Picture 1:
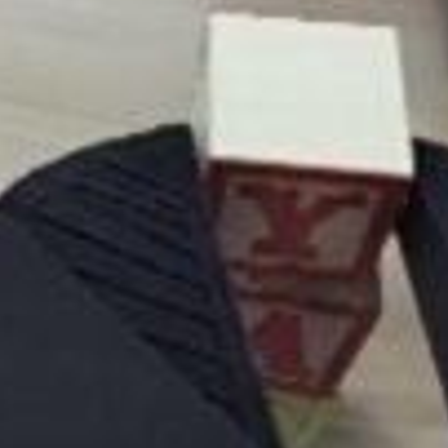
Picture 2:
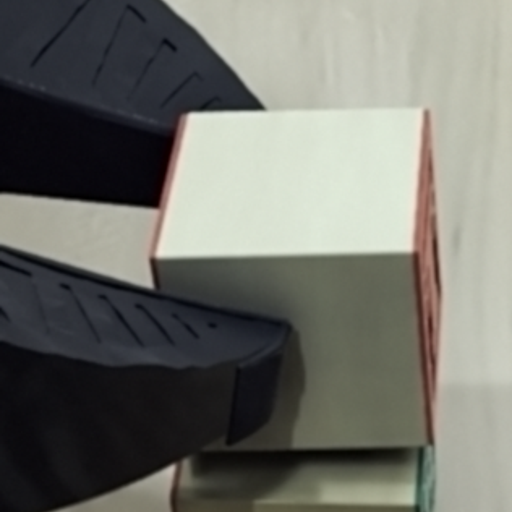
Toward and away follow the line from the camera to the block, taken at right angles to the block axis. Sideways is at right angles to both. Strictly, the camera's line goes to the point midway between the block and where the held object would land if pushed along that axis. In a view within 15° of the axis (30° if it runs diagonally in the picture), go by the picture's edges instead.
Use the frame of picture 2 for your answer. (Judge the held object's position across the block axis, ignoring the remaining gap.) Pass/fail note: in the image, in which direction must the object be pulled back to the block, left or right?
Left

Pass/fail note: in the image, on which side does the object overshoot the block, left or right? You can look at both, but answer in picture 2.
Right

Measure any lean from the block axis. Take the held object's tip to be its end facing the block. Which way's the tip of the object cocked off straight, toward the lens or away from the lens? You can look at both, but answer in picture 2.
Toward

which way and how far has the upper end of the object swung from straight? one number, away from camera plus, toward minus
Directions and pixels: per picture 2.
+7°

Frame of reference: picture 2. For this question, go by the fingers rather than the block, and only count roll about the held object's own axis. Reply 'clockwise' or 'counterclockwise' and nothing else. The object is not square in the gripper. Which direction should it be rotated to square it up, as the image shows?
counterclockwise

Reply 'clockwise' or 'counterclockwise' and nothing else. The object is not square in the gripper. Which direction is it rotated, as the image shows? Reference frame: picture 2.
clockwise

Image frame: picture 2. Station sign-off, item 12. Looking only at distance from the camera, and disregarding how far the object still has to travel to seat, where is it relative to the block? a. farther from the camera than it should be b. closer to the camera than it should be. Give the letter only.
a

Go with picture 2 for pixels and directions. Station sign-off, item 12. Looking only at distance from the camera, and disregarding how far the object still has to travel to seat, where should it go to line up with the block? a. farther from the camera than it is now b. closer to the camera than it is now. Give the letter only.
b

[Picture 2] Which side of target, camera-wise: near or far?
Far.

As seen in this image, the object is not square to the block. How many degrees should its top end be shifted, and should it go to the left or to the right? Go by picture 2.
2 degrees, to the right
